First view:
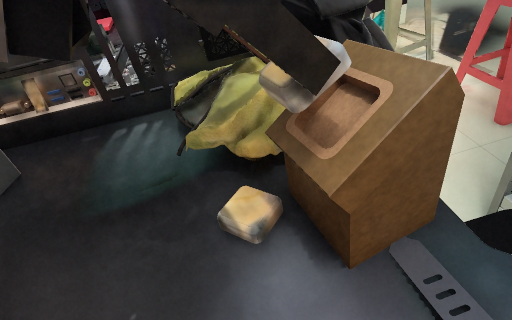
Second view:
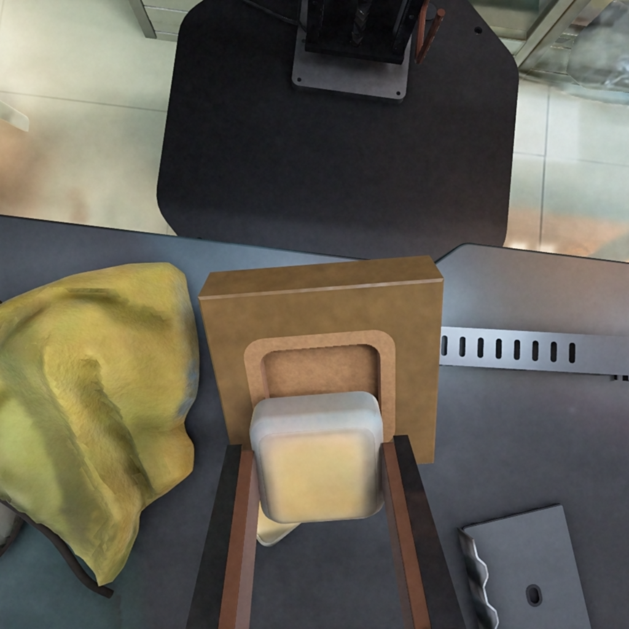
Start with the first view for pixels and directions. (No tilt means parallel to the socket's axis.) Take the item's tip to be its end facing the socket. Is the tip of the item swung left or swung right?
It's swung left.

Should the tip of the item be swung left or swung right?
It should be swung right.

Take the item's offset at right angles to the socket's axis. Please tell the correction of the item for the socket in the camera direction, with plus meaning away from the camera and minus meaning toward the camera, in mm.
-2 mm

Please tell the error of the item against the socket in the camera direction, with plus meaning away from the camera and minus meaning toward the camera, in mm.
+2 mm

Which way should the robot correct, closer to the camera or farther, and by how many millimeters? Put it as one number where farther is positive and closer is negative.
-2 mm
